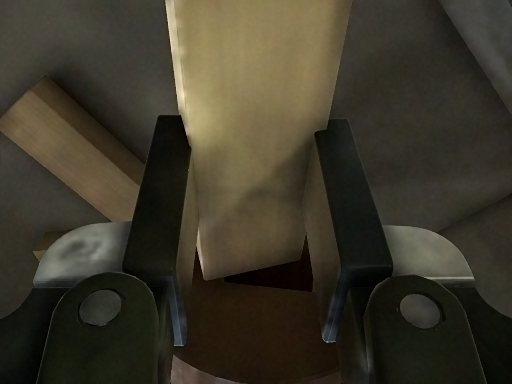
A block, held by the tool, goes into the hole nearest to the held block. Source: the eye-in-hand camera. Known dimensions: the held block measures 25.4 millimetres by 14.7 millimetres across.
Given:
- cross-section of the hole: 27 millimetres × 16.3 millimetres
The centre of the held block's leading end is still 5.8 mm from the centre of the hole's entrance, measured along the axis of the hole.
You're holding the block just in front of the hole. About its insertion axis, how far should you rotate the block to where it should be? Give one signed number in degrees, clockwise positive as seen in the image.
+23°

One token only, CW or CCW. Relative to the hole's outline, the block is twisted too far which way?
CCW

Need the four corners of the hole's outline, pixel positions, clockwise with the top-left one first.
(223, 238), (317, 248), (315, 292), (211, 280)

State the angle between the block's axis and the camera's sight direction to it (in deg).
33

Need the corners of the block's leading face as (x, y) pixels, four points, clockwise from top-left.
(193, 234), (284, 216), (301, 260), (204, 282)

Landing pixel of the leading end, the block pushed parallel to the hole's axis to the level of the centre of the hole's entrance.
(246, 263)

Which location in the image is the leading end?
(246, 247)

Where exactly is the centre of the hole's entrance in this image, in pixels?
(266, 263)

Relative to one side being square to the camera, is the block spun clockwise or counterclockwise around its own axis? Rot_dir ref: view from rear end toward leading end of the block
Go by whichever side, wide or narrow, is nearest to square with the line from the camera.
Counterclockwise

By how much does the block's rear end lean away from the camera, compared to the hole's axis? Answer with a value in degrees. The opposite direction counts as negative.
-14

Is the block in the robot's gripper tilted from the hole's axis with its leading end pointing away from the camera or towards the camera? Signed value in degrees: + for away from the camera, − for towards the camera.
14

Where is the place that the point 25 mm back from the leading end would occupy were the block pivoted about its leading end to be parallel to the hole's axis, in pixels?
(246, 167)

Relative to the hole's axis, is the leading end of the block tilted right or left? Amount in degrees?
1° left

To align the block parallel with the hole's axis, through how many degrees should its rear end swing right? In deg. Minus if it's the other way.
-1

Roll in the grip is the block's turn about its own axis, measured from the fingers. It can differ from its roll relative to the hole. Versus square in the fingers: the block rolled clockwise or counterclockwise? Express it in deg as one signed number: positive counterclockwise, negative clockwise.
14
